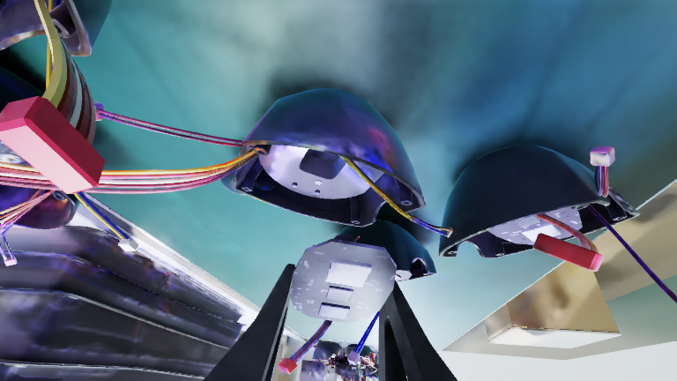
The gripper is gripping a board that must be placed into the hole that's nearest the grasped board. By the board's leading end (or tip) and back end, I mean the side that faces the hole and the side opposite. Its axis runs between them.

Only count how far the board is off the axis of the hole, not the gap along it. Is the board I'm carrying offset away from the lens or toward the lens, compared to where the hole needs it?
It's offset away from the lens.
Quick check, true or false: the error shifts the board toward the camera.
False
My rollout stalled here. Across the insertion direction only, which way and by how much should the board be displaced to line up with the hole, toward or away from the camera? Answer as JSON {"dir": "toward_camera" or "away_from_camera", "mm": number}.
{"dir": "toward_camera", "mm": 11}
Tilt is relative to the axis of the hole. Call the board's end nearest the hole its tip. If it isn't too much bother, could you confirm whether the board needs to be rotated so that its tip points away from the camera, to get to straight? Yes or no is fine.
No
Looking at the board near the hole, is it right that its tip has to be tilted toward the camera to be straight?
Yes
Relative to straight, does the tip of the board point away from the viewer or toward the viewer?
away
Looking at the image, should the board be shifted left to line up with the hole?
Yes
